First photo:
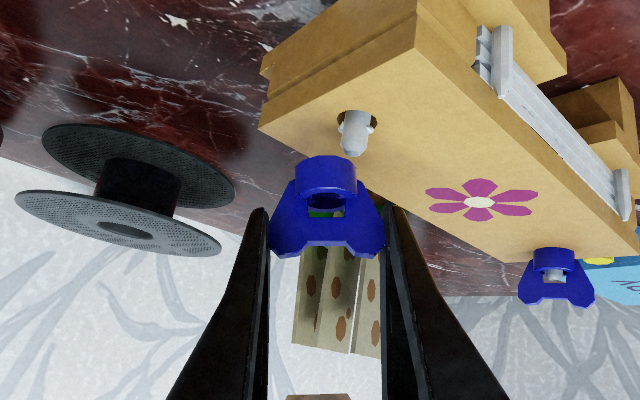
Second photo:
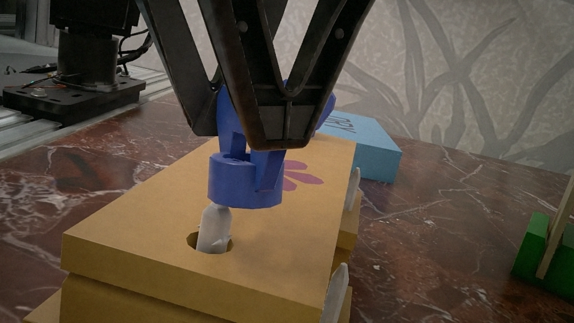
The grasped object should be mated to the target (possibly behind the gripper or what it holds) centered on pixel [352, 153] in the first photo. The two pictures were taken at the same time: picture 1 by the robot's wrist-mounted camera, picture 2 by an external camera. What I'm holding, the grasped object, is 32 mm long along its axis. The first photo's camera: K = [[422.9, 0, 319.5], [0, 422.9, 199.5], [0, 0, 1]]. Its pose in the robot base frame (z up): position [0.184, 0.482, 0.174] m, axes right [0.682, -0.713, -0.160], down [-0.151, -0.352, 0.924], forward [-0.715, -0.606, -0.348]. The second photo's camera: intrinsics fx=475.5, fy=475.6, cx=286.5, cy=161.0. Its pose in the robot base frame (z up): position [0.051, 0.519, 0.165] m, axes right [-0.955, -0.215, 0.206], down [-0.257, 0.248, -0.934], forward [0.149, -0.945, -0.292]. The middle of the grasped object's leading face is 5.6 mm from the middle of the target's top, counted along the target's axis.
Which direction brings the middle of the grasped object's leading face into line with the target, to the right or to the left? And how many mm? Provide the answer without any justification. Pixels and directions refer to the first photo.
right, 8.4 mm

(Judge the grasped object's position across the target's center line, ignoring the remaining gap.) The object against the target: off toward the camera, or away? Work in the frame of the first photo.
away

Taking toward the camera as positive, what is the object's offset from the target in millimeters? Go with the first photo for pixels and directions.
-3.7 mm

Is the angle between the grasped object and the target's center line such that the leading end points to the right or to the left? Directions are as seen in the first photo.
left

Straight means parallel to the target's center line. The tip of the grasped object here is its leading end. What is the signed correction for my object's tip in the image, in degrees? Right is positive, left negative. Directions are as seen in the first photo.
10°

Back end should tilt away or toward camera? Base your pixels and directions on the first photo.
away

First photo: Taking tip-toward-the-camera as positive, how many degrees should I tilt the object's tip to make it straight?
3 degrees
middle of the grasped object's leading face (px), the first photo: x=325, y=169
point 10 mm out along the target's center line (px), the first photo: x=348, y=180
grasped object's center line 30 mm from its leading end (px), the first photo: x=326, y=251
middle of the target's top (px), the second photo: x=219, y=204
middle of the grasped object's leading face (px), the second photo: x=245, y=199
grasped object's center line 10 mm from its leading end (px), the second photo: x=247, y=165
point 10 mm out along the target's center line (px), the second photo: x=225, y=174
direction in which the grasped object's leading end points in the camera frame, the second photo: [-0.07, 0.98, 0.18]
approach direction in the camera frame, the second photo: [-0.21, 0.93, 0.29]
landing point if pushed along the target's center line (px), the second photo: x=241, y=216
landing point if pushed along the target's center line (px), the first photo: x=327, y=154
